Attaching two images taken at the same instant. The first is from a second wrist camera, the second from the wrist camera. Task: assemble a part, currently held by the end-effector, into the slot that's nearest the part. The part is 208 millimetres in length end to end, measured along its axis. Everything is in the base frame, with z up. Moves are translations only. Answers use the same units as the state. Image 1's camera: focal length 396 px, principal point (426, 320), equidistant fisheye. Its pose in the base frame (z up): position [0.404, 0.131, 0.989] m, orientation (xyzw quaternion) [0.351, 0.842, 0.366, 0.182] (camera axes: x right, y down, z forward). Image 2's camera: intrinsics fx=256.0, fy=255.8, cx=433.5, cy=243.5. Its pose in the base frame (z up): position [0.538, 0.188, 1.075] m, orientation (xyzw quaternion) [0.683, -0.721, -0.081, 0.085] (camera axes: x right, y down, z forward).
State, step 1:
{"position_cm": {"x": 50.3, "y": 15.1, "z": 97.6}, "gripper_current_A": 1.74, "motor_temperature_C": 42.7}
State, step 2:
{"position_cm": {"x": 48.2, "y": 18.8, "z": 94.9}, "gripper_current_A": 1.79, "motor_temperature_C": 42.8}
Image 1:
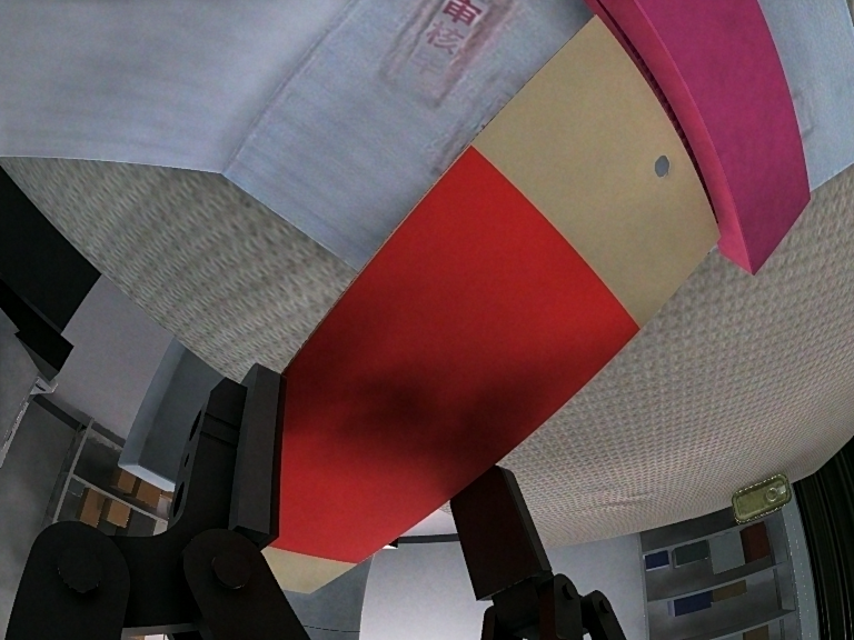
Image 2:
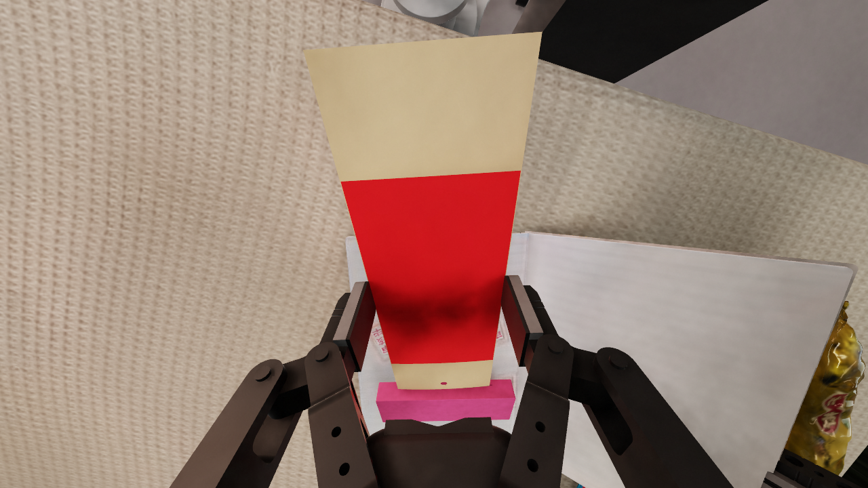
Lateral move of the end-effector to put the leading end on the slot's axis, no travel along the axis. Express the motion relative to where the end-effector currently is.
{"x": 0.1, "y": -0.3, "z": -0.2}
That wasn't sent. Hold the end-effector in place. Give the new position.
{"x": 48.2, "y": 18.8, "z": 94.9}
